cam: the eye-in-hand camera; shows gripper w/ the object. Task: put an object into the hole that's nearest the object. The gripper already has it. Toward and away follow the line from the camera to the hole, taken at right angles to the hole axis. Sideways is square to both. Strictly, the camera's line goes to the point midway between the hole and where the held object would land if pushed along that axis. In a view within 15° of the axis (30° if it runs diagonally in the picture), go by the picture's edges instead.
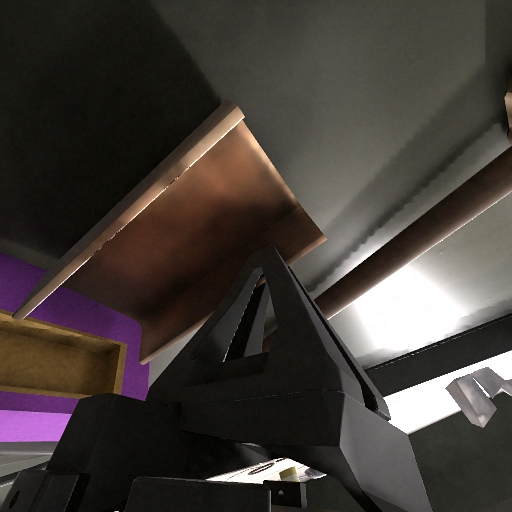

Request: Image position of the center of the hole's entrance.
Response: [53, 357]

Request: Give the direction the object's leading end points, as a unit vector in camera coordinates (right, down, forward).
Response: [-0.79, 0.57, 0.23]

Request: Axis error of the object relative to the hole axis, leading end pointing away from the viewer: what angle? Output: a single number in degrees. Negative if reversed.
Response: +1

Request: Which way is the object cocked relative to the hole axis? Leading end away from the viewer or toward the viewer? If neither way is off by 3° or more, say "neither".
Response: neither

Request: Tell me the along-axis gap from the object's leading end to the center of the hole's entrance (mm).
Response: 17.7 mm

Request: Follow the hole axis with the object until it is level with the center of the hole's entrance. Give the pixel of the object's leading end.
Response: [79, 336]

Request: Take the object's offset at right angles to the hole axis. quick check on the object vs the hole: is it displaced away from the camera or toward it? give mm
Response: away from the camera, 17.1 mm

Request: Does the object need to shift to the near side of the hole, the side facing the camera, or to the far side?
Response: near

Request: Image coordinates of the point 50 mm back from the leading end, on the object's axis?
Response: [159, 271]

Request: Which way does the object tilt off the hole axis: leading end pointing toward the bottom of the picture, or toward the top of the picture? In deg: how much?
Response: up, 1°

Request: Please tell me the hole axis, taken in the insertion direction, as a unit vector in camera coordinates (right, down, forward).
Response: [-0.77, 0.59, 0.23]

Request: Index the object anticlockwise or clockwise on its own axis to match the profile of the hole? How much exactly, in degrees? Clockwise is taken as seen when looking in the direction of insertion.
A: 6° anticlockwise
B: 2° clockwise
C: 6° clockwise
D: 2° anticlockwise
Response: A

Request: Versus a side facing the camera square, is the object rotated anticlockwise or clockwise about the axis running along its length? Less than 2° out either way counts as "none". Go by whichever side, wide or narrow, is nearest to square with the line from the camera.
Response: anticlockwise

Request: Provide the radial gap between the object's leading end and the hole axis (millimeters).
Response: 17.1 mm
